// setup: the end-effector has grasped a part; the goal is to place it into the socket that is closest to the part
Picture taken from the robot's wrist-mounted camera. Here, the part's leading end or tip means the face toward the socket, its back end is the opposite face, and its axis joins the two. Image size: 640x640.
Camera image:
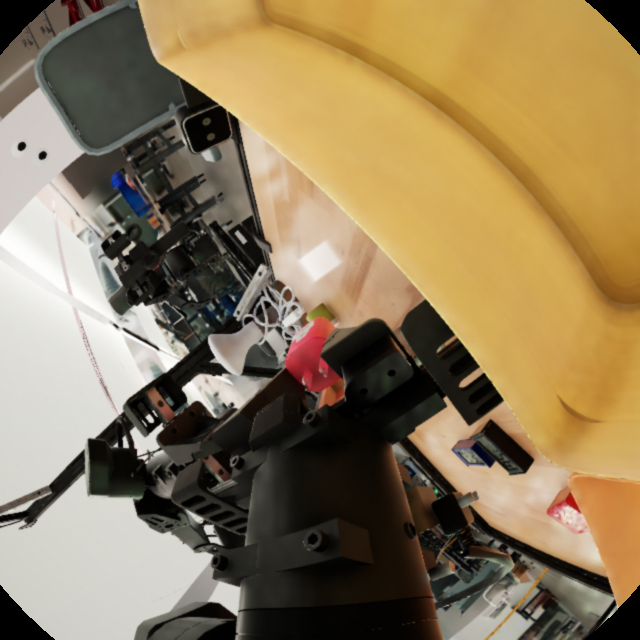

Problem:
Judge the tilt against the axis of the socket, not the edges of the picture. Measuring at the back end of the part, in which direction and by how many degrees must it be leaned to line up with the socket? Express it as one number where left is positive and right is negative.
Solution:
-4°
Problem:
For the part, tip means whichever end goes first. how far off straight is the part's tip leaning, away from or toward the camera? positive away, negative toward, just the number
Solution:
+6°
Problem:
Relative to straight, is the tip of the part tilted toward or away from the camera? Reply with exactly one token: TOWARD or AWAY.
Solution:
AWAY
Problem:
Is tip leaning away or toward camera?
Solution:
away
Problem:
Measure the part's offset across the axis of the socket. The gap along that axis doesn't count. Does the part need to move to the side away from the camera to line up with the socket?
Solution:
No
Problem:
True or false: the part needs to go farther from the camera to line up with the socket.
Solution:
False
